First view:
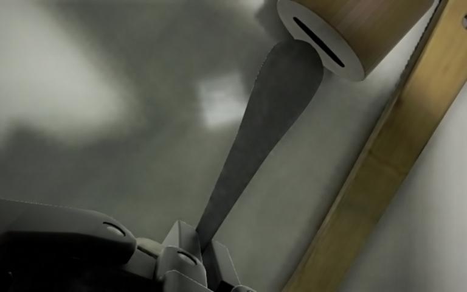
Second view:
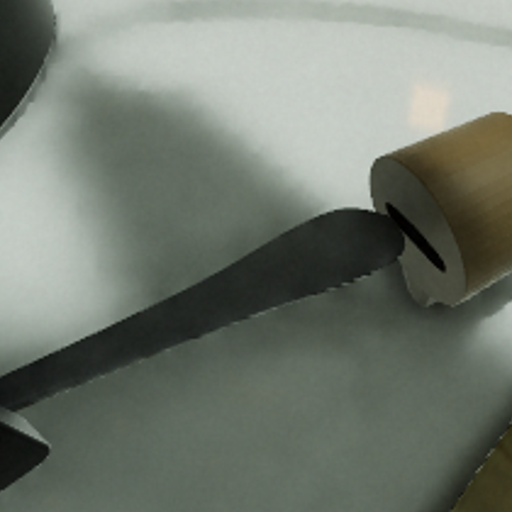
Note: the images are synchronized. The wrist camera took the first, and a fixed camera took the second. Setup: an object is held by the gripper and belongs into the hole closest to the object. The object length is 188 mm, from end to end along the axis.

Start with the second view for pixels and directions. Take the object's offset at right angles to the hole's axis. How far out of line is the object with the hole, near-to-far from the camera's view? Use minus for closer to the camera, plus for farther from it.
-3 mm
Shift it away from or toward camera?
Away
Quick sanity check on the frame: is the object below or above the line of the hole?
Above
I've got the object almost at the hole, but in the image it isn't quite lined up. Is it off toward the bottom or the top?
top
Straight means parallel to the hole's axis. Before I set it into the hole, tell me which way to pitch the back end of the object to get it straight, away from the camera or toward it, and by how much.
Away from the camera by 19°
